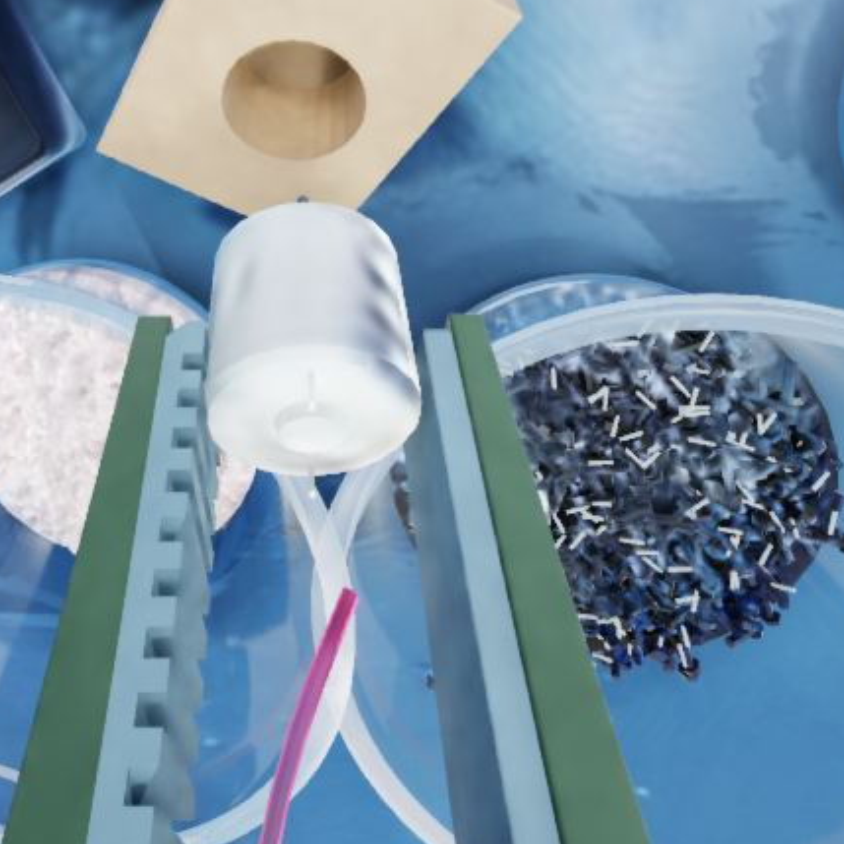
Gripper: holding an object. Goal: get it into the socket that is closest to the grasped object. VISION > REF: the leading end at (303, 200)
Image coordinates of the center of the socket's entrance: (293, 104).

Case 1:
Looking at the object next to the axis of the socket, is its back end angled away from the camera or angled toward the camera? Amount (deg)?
toward, 2°
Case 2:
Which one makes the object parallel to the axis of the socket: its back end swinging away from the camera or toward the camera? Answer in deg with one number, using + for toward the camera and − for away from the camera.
-2
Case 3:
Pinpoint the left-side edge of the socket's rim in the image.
(220, 97)
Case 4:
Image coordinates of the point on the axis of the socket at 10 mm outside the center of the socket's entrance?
(289, 139)
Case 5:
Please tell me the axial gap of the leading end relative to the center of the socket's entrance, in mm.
24.3 mm
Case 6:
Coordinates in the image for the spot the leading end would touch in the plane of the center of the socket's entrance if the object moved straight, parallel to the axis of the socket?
(310, 105)
